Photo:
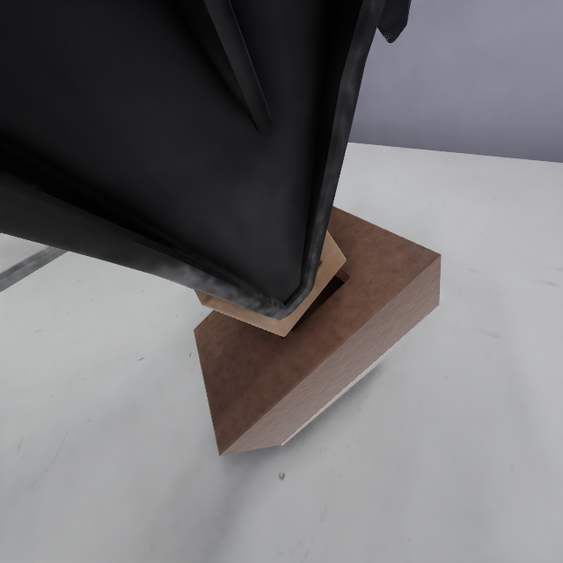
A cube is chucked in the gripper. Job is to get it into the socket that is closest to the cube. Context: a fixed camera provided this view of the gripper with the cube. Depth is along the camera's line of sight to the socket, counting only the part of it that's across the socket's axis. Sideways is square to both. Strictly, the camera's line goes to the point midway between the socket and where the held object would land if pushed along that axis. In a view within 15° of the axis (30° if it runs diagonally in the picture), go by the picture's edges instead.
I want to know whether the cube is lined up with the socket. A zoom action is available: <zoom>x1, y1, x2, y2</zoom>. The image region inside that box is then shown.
<zoom>210, 220, 420, 430</zoom>
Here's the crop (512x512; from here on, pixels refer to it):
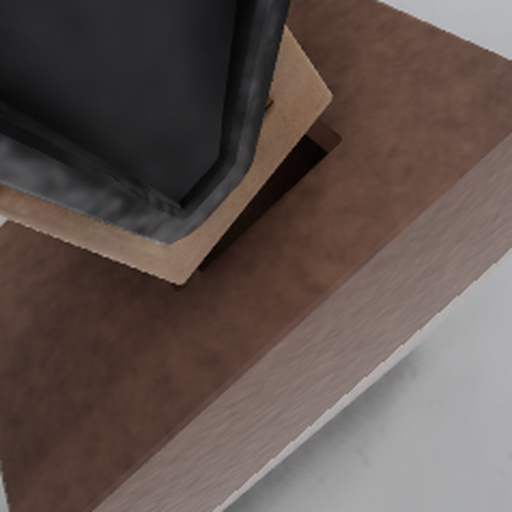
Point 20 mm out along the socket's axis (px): x=128, y=85
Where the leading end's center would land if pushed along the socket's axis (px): x=217, y=165
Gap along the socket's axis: 9 mm
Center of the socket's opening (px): x=202, y=154
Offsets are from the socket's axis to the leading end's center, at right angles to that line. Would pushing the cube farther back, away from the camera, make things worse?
No
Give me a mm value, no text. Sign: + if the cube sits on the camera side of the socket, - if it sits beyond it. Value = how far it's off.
4
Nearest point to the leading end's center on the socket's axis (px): x=173, y=127
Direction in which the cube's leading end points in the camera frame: [0.55, 0.41, 0.73]
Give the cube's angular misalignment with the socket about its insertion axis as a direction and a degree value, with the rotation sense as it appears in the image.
anticlockwise 7 deg
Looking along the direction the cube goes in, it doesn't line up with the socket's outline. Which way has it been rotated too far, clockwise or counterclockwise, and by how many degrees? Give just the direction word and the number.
counterclockwise 7
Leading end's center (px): x=188, y=138
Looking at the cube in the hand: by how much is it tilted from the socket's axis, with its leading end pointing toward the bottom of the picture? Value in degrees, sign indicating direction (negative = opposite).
-3
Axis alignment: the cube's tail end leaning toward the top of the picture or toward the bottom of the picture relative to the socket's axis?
Down
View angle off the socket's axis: 42 degrees
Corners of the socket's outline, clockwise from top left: x=99, y=165, x=221, y=45, x=344, y=138, x=177, y=294
